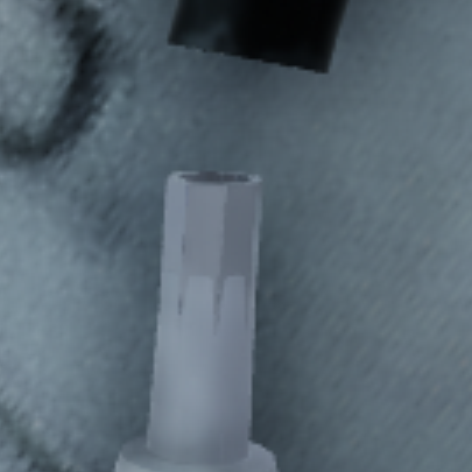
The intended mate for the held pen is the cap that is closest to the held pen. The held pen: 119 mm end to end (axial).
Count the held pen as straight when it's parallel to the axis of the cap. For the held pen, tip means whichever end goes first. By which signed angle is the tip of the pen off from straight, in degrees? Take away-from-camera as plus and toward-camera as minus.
-4°
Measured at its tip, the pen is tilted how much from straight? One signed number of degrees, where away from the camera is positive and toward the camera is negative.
-4°
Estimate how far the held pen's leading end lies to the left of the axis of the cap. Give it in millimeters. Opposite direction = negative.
0
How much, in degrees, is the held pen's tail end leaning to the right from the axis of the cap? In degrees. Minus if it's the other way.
10
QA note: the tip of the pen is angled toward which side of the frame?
Left
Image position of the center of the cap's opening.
(246, 58)
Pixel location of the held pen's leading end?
(215, 177)
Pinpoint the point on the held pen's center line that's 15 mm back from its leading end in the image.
(205, 331)
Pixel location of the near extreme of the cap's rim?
(246, 58)
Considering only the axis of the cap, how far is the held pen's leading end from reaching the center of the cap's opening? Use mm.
11 mm
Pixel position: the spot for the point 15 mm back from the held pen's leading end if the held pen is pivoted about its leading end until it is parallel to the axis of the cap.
(177, 330)
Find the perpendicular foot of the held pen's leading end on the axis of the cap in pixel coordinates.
(217, 175)
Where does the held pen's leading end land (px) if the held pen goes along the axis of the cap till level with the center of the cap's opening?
(244, 58)
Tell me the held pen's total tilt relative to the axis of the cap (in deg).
11
